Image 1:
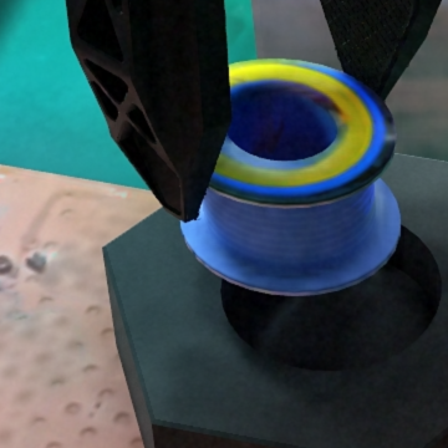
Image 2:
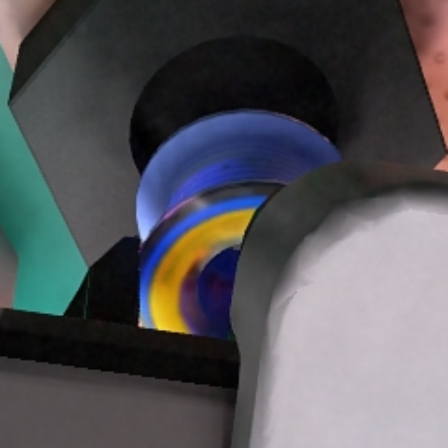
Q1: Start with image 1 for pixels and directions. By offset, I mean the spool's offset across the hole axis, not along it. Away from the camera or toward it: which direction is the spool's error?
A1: Away from the camera.
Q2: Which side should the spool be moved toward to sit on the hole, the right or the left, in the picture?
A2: right
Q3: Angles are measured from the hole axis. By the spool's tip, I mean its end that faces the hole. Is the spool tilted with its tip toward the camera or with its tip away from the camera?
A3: It's tilted 5° with its tip toward the camera.
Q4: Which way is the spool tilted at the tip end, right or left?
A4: Left
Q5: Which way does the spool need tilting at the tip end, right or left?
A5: Right
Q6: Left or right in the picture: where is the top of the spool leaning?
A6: Right
